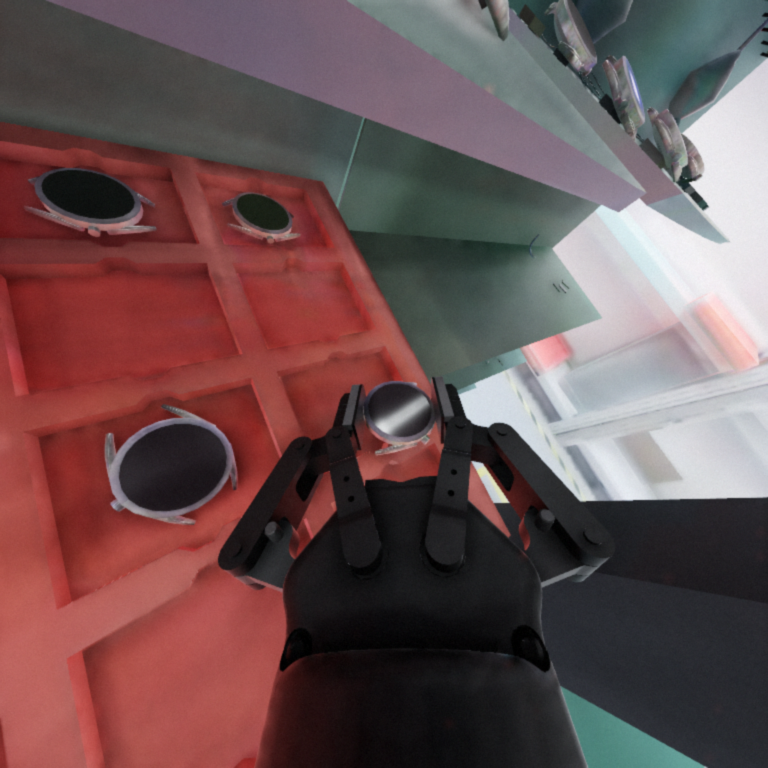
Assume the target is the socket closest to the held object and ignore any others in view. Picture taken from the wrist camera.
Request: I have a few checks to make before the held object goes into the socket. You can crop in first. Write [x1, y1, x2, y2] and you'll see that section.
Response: [130, 260, 500, 630]
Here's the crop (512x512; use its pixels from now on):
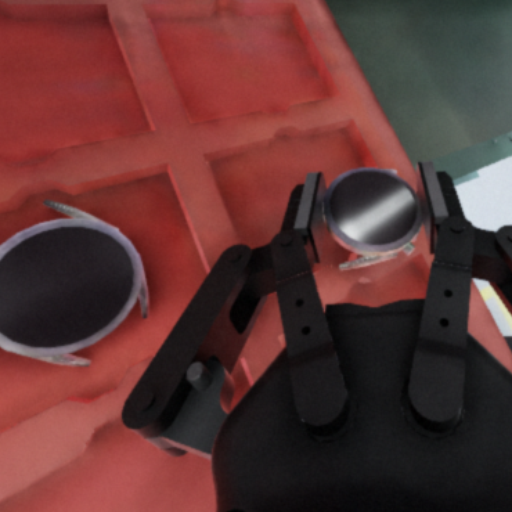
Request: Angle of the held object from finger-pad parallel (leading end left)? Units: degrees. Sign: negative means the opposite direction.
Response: +13
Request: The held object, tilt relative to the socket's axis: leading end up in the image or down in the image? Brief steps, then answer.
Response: Leading end at [370, 217]
10 mm back along its center line: [373, 205]
If it were straight, that would be at [380, 210]
The difference has a component of 4.6 px up in the image
At about 2.06 px/mm, that's 4.6 / 2.06 = 2.2 mm
Its tail end leans asin(2.2 / 10) = 13° that way, so its leading end points down in the image
Answer: Down
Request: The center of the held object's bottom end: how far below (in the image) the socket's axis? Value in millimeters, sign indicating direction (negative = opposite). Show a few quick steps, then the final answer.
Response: Leading end at [370, 217], socket at [315, 193]
Gap along the axis ≈ 21.6 mm
Pushed straight in, it lands at [350, 228]
Its miss has a component of 29.5 px down in the image
Scale that way ≈ 1.8 px/mm
Offset = 29.5 / 1.8 = 16.4 mm
Answer: +16.4
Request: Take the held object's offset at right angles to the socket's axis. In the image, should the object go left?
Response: Yes
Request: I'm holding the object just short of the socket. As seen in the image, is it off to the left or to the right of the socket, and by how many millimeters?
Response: To the right, 20.4 mm
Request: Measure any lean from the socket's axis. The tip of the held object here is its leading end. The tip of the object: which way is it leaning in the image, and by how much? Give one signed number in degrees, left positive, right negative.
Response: -20°
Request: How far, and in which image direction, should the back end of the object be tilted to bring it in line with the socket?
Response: 20° to the right
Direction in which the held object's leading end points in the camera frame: [-0.10, 0.62, 0.78]
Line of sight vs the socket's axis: 30°
